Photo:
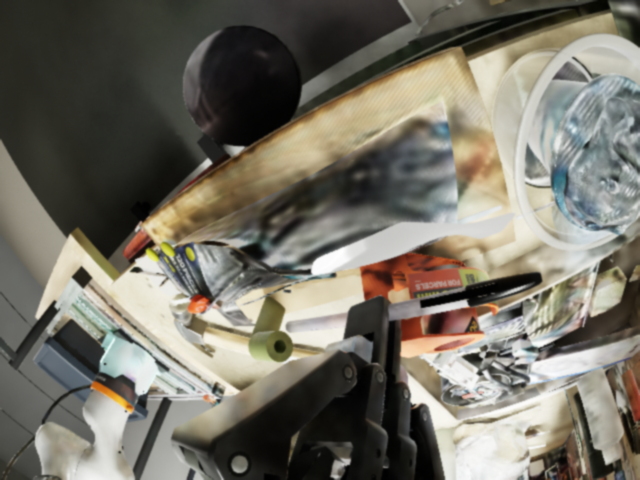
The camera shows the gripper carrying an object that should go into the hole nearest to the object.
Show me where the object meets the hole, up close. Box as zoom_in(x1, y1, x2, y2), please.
zoom_in(240, 290, 340, 390)
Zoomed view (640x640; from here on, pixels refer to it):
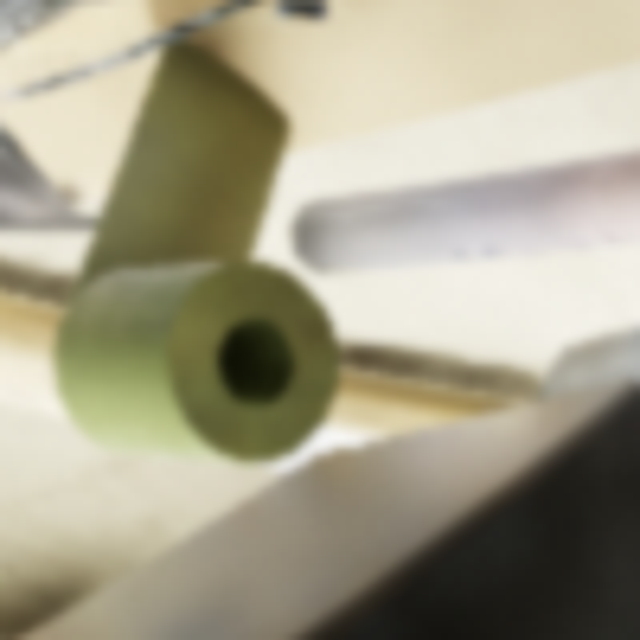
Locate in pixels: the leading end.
(319, 236)
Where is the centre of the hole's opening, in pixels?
(256, 362)
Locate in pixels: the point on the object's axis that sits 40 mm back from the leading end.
(583, 203)
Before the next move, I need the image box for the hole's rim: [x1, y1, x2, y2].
[218, 318, 293, 406]
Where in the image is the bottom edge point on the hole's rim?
(260, 406)
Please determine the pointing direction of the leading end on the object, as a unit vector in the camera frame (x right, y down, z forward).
[-0.67, 0.30, 0.68]
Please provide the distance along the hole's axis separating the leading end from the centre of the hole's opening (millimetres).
12.0 mm
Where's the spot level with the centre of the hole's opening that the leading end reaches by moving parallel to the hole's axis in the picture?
(256, 243)
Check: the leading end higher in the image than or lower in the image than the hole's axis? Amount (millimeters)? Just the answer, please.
higher, 13.2 mm
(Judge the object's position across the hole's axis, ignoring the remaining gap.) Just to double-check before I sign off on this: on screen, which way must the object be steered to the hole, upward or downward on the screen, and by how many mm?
Downward, 13.2 mm
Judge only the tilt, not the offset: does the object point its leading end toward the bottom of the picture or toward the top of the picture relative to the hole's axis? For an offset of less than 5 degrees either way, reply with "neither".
neither
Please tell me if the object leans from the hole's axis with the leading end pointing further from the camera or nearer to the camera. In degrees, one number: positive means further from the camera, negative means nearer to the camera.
-1
